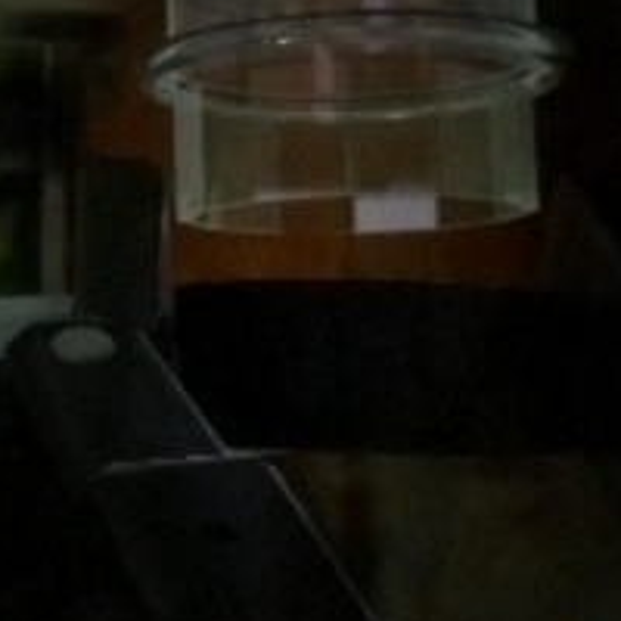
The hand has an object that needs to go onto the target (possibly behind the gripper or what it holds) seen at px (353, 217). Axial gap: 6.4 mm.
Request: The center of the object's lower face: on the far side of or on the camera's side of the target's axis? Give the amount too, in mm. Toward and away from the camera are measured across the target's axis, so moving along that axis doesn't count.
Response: Can't tell exactly from this view: probably between 2.0 mm to the camera's side and 9.0 mm to the far side. A closer look or another angle would help.
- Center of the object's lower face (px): x=359, y=290
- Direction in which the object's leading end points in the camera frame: [0.02, -0.99, 0.16]
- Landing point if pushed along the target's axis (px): x=357, y=225
